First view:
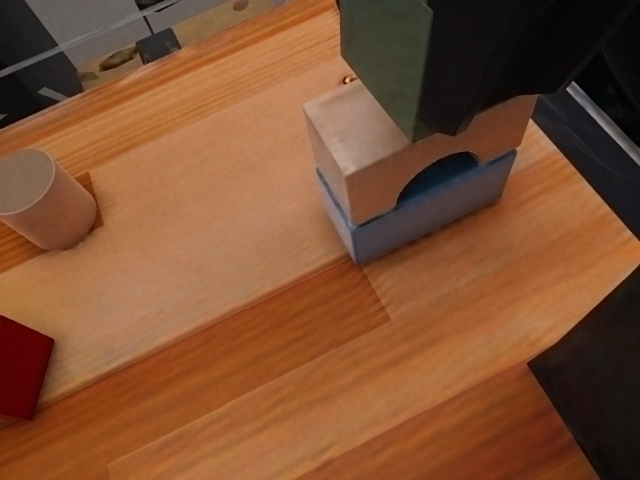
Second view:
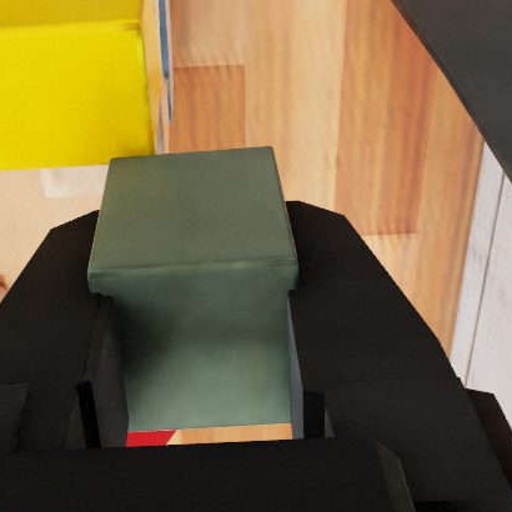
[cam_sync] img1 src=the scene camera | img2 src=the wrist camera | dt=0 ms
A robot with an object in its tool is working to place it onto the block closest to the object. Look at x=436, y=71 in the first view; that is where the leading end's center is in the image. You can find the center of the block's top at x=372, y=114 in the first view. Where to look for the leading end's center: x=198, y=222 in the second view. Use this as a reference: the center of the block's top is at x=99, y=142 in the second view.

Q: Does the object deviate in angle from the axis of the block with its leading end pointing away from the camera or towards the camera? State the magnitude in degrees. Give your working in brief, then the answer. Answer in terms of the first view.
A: If it were straight, the object would be seen about 44° from end-on
It's seen about 48° from end-on
Its rear end leans 48 - 44 = 4° away from the camera, so its leading end points towards the camera
=> 4 degrees towards
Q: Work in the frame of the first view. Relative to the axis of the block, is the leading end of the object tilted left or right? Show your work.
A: Leading end at x=436, y=71
10 mm back along its center line: x=443, y=30
If it were straight, that would be at x=439, y=32
The difference has a component of 4.4 px right
At about 5.46 px/mm, that's 4.4 / 5.46 = 0.8 mm
Its rear end leans asin(0.8 / 10) = 5° that way, so its leading end points left
=> Left
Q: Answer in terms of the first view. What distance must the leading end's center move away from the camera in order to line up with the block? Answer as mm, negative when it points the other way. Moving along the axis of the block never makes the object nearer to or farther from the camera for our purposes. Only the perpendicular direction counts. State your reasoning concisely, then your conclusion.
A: The first view: leading end at x=436, y=71, block at x=372, y=114
The second view: leading end at x=198, y=222, block at x=99, y=142
Let g be the gap along the axis, d the offset away from the first view's camera, and s the offset to the right in the first view
s ≈ 15.0 mm
In the first view it looks 7.3 mm out along the axis: 0.65 g + 0.76 d - 0.06 s = 7.3
In the second view it looks 19.8 mm across the axis (right is positive): -0.96 d + 0.27 s = 19.8
Solving: g = 31.8 mm, d = -16.4 mm
=> 16.4
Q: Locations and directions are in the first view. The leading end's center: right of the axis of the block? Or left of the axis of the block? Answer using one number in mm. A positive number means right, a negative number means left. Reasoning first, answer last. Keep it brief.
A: Leading end at x=436, y=71, block at x=372, y=114
Gap along the axis ≈ 31.9 mm
Pushed straight on, it lands at x=428, y=161
Its miss has a component of 56.3 px right
Scale that way ≈ 3.75 px/mm
Offset = 56.3 / 3.75 = 15.0 mm
=> 15.0
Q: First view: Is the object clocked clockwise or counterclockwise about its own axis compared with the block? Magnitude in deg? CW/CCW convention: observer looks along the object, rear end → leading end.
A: 2 degrees counterclockwise
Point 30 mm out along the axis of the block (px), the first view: x=365, y=27
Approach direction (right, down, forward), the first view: [0.14, 0.45, 0.88]
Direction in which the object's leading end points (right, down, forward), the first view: [0.05, 0.49, 0.87]
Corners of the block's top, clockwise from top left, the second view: x=24, y=86, x=160, y=79, x=168, y=194, x=44, y=200
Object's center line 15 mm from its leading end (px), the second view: x=199, y=282
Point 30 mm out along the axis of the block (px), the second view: x=82, y=241
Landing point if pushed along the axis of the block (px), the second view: x=194, y=119
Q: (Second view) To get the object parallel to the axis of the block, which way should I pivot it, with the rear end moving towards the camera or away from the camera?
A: Away
